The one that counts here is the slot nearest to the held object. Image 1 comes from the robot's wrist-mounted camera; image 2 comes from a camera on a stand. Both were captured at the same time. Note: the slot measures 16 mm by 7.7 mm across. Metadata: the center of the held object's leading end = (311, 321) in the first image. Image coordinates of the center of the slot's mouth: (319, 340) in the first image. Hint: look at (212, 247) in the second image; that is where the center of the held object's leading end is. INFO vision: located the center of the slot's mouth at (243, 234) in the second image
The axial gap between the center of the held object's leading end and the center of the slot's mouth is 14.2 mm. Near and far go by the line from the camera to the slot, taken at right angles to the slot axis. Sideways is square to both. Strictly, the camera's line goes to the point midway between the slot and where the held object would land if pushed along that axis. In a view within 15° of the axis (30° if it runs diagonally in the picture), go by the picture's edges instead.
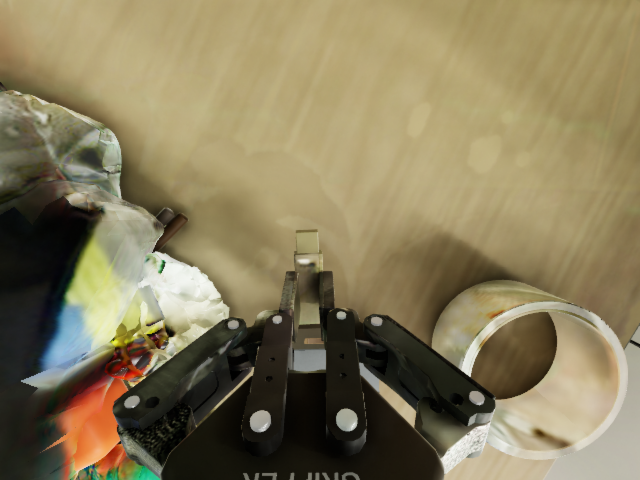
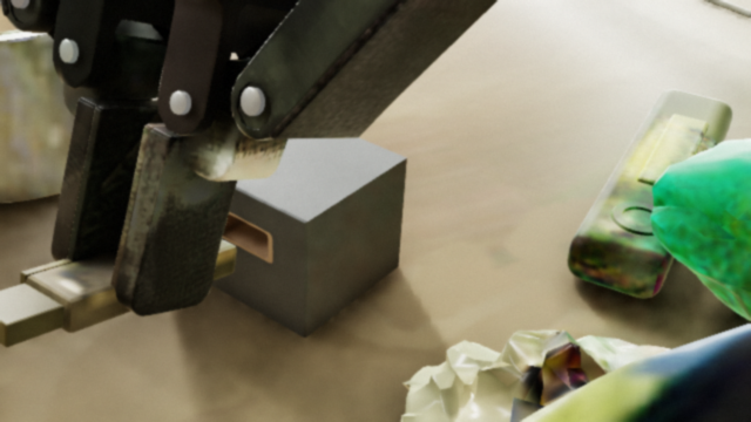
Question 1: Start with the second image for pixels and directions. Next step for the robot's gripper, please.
Swing the held object's back end 10° toward the bottom of the picture and 9° away from the viewer, pivoting on its leading end. Roll it 3° clockwise, as seen from its back end. Move the held object 1.1 mm toward the bottom of the picture and 7.2 mm away from the viewer. Then slide it straight in.

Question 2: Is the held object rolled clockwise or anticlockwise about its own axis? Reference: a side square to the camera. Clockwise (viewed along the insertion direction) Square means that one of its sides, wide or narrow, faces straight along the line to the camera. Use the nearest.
clockwise

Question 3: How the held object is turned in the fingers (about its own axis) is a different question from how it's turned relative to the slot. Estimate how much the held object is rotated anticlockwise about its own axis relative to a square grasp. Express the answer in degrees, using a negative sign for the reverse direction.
3
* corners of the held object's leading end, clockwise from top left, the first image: (298, 319), (324, 317), (324, 324), (298, 325)
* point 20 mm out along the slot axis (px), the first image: (318, 308)
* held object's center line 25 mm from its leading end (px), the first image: (309, 283)
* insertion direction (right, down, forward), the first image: [0.04, 0.99, 0.11]
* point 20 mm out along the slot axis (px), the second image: (181, 272)
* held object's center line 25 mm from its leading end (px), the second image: (124, 276)
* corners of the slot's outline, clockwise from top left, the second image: (219, 208), (268, 233), (268, 260), (220, 234)
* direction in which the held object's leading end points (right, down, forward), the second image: [0.58, -0.21, 0.79]
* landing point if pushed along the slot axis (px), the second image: (256, 220)
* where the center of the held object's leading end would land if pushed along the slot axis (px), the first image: (312, 344)

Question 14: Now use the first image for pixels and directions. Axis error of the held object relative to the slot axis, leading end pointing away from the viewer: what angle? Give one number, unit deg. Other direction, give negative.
13

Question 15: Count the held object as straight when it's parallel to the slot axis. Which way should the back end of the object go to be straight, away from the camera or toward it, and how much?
Away from the camera, 13 degrees.

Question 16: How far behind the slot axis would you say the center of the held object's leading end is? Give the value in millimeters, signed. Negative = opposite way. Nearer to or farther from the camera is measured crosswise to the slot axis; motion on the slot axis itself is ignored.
-5.7

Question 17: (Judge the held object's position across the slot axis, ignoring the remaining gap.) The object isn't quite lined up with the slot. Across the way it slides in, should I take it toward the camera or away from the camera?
away
